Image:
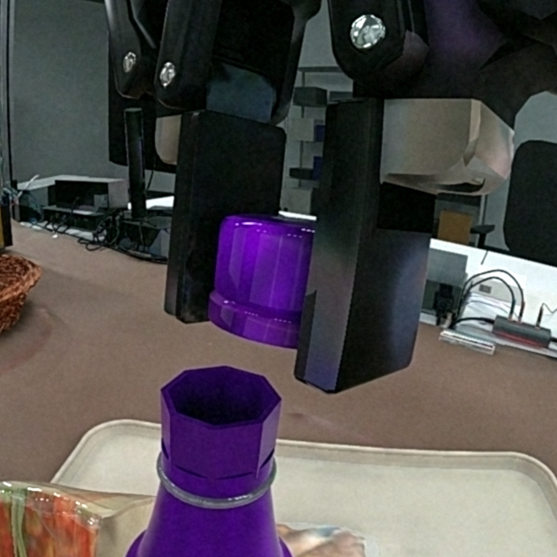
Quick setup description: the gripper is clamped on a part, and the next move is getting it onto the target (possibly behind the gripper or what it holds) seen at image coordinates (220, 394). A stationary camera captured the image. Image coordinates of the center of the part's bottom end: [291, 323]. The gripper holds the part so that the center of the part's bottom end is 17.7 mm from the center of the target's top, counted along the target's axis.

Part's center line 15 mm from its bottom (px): [303, 237]
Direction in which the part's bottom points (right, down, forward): [-0.09, 0.97, 0.22]
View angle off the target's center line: 58 degrees
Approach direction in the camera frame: [0.00, 0.94, 0.35]
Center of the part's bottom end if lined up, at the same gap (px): [224, 311]
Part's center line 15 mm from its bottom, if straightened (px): [298, 238]
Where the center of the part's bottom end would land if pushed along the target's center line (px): [281, 408]
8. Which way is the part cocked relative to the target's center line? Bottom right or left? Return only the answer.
Left
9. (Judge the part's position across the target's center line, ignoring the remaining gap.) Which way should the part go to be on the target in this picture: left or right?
left
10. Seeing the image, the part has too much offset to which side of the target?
The right
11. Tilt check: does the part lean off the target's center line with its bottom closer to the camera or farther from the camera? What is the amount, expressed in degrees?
Closer, 8 degrees
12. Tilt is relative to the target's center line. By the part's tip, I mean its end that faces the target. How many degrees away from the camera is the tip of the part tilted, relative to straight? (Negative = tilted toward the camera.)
-8°
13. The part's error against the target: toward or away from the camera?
Toward
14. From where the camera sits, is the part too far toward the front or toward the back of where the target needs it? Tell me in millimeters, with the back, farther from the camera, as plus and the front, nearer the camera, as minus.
-3 mm
